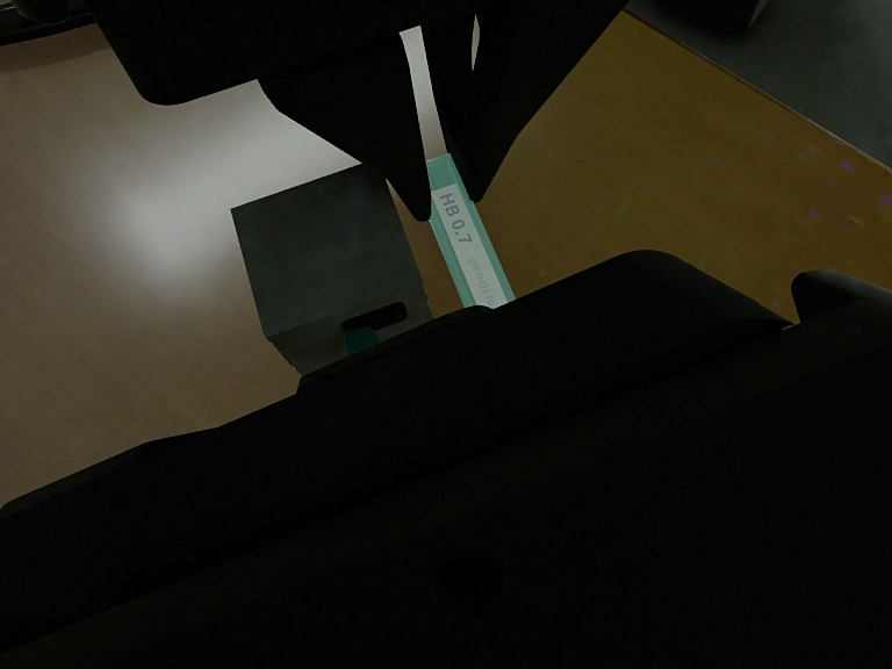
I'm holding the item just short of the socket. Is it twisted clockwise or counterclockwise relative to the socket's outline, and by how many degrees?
Clockwise, 15 degrees.

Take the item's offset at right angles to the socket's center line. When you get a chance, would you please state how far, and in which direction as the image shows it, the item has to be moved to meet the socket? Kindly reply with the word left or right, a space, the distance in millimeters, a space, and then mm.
right 3.8 mm

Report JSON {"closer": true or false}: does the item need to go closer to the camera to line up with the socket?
{"closer": true}
